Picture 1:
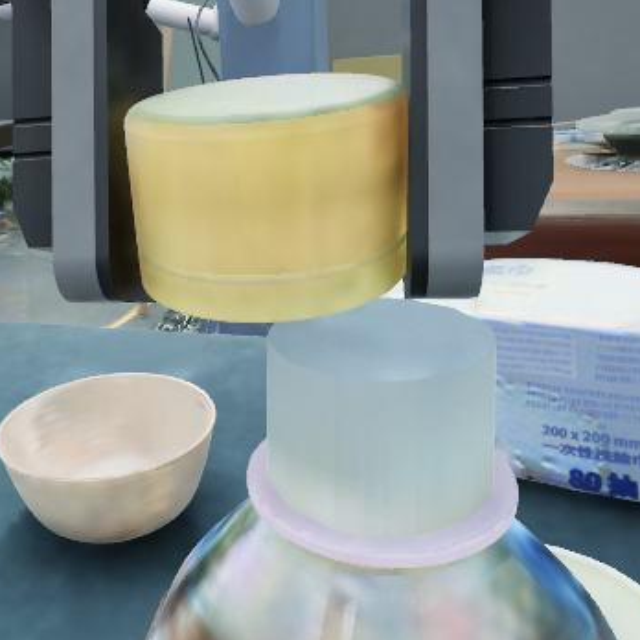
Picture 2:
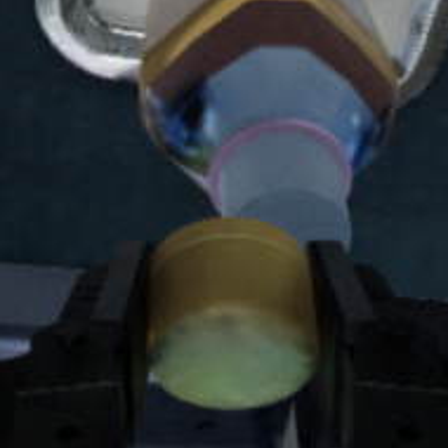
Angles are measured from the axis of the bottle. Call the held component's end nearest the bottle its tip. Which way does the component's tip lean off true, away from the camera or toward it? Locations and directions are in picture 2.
Toward

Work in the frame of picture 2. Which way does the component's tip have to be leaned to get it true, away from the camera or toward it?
Away

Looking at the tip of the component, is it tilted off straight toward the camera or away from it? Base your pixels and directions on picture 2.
Toward

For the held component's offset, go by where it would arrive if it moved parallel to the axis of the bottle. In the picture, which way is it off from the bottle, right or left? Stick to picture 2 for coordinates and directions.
left
